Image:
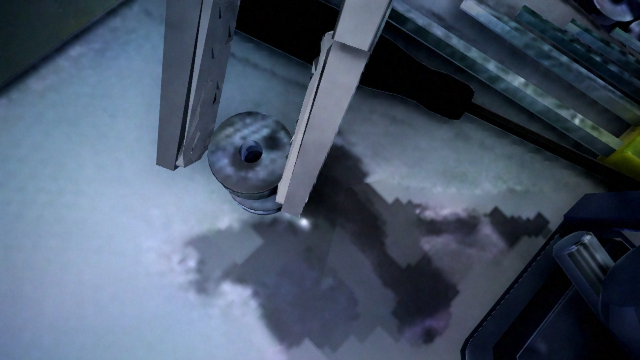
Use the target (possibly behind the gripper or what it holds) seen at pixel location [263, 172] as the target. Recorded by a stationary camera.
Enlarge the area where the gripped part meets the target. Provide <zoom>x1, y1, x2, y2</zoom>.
<zoom>130, 60, 300, 230</zoom>
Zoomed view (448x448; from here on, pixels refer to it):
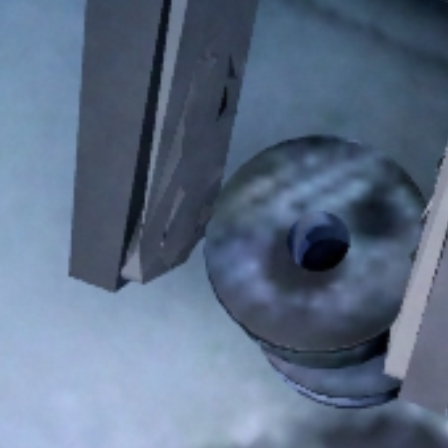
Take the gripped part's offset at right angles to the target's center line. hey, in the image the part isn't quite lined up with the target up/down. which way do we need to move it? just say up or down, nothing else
down
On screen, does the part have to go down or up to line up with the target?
Down
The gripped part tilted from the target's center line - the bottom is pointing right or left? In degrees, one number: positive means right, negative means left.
4
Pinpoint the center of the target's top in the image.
(352, 297)
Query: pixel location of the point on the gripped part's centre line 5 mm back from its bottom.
(323, 252)
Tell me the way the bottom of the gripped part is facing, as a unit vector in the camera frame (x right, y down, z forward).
[-0.04, 0.22, 0.98]
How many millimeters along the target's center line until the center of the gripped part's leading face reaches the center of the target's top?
Can't tell exactly when looking along the axis: about 0 to 8 mm. A look from the side would settle it.
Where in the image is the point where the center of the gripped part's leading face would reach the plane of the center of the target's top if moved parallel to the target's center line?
(331, 274)
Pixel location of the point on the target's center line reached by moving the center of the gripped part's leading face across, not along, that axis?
(351, 289)
